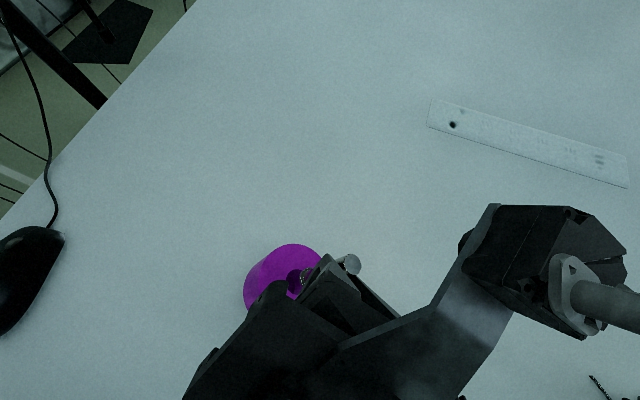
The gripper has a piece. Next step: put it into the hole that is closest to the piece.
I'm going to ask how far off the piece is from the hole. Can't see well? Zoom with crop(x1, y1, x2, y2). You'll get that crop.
crop(260, 240, 360, 340)
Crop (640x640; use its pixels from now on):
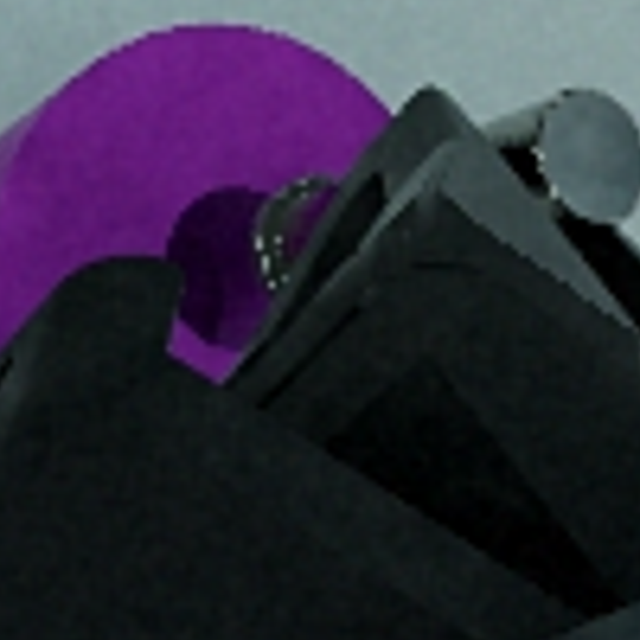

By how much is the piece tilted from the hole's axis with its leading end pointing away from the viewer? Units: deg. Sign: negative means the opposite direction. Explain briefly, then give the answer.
Leading end at (315, 251)
50 mm back along its center line: (518, 182)
If it were straight, that would be at (518, 175)
The difference has a component of 2.7 px toward the viewer
At about 7.56 px/mm, that's 2.7 / 7.56 = 0.4 mm
Its rear end leans asin(0.4 / 50) = 0° that way
So: 0

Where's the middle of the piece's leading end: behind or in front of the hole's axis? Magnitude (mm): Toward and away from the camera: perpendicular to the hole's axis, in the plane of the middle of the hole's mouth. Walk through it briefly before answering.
Leading end at (315, 251), hole at (238, 267)
Gap along the axis ≈ 20.3 mm
Pushed straight in, it lands at (252, 275)
Its miss has a component of 10.9 px away from the viewer
Scale that way ≈ 6.47 px/mm
Offset = 10.9 / 6.47 = 1.7 mm
So: behind, 1.7 mm

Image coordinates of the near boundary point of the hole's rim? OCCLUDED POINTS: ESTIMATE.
(168, 293)

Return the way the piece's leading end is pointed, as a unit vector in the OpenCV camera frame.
[-0.47, 0.40, 0.79]
